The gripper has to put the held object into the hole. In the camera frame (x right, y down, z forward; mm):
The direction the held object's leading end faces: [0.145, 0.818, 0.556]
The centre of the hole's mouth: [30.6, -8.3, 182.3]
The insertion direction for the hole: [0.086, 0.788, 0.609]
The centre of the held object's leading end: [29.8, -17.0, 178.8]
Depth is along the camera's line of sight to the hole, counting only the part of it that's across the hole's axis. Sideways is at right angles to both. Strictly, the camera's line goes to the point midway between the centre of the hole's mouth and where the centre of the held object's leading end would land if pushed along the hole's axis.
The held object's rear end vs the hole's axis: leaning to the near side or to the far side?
far side

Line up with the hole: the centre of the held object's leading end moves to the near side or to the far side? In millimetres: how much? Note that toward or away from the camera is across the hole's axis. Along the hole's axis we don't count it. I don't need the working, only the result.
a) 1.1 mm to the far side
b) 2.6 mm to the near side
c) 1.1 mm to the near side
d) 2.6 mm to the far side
b

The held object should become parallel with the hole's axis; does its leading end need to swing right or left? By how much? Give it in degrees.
4° left

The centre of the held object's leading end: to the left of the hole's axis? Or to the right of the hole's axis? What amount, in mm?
0.3 mm left
